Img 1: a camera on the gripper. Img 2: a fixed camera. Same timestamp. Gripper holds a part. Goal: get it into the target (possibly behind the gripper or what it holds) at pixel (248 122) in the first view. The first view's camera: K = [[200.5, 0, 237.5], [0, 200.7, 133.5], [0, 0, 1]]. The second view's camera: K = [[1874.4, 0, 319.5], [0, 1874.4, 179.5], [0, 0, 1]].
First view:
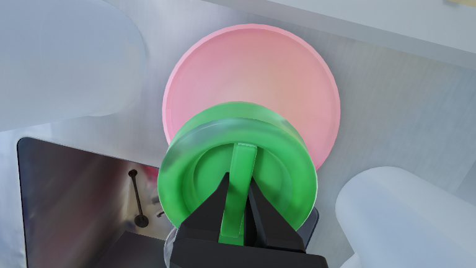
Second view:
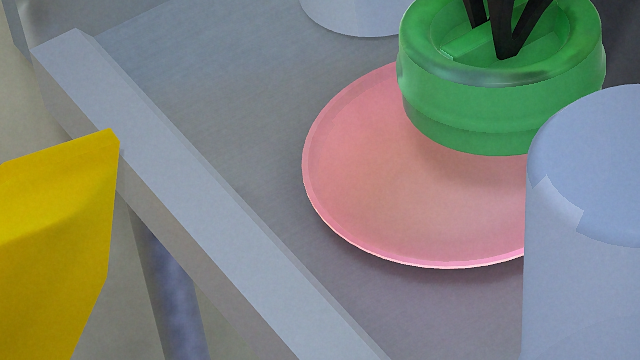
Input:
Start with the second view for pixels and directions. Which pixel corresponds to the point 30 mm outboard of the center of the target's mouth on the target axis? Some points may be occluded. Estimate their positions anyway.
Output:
(452, 117)
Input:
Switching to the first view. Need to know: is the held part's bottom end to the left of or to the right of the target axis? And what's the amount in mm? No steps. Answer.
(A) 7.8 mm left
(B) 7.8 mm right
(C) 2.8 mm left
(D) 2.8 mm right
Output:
A
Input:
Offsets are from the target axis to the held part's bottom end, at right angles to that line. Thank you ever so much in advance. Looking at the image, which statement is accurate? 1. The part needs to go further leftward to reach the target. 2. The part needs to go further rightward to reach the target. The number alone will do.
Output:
2
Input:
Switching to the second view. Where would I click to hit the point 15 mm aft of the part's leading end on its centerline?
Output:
(500, 75)
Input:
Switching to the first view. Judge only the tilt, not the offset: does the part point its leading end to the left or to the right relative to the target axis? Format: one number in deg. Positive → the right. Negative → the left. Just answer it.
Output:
-3.2
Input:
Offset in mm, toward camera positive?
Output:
-35.2 mm
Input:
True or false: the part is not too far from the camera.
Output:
False
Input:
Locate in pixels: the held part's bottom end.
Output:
(237, 161)
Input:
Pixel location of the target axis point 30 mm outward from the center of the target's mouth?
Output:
(248, 129)
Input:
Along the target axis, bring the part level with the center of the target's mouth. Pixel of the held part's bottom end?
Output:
(239, 151)
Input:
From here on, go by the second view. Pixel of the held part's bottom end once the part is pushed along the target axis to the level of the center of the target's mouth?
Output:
(502, 129)
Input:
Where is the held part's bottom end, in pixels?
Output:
(501, 94)
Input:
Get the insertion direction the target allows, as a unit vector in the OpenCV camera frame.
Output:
[0.10, 0.71, 0.70]
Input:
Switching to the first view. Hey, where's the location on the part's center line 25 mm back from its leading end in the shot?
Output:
(237, 175)
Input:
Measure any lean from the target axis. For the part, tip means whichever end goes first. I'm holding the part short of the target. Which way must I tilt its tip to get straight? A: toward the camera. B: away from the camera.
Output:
B
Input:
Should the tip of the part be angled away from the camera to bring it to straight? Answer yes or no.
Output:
yes
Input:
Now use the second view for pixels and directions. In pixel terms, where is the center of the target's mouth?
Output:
(455, 152)
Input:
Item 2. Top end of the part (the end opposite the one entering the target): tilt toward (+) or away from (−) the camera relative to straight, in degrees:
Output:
-5.3°
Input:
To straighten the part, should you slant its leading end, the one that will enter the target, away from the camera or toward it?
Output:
away
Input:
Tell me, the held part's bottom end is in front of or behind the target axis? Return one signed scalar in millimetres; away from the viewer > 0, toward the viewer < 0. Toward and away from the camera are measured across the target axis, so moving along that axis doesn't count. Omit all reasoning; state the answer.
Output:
+18.2
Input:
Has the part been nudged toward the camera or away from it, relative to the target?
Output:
Away from it
